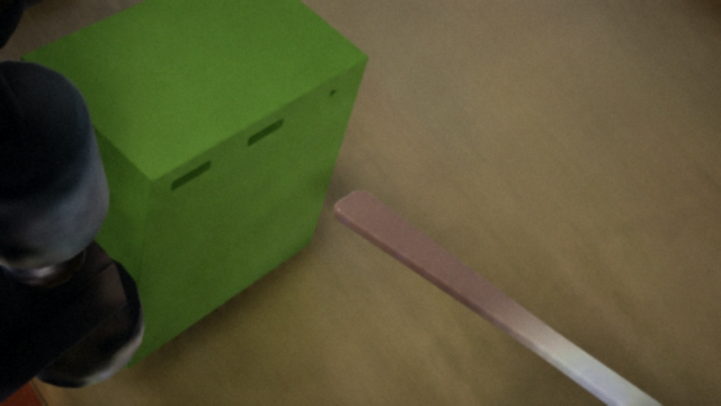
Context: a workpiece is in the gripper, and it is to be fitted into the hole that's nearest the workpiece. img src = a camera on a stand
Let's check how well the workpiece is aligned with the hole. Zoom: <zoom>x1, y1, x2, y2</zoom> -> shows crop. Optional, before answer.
<zoom>160, 20, 500, 360</zoom>
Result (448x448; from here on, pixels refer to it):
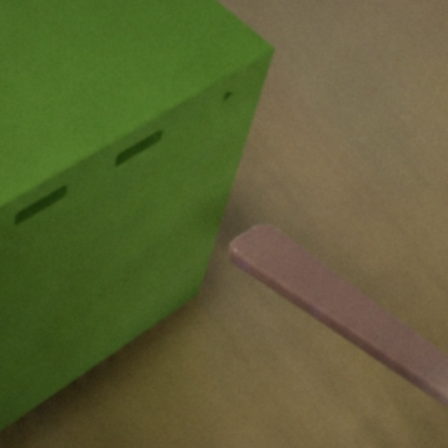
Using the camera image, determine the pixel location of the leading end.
[242, 236]
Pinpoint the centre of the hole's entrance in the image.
[139, 147]
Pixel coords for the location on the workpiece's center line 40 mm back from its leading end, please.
[417, 360]
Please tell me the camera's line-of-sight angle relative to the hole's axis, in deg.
65.2°
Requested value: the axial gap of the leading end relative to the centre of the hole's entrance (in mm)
28.7 mm
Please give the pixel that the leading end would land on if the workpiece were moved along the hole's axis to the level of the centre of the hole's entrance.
[134, 141]
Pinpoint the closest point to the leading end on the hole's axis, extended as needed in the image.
[245, 242]
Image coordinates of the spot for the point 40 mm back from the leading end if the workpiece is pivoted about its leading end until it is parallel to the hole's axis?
[406, 382]
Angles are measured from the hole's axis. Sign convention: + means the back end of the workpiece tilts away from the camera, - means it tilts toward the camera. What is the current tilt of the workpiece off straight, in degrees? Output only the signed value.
-4.5
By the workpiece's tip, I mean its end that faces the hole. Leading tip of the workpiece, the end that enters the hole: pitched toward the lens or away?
Away
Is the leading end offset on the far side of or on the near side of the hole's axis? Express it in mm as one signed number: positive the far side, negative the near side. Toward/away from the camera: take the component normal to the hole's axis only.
-3.3
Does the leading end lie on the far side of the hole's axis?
no
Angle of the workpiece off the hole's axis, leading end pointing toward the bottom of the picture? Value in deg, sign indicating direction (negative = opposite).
5.8
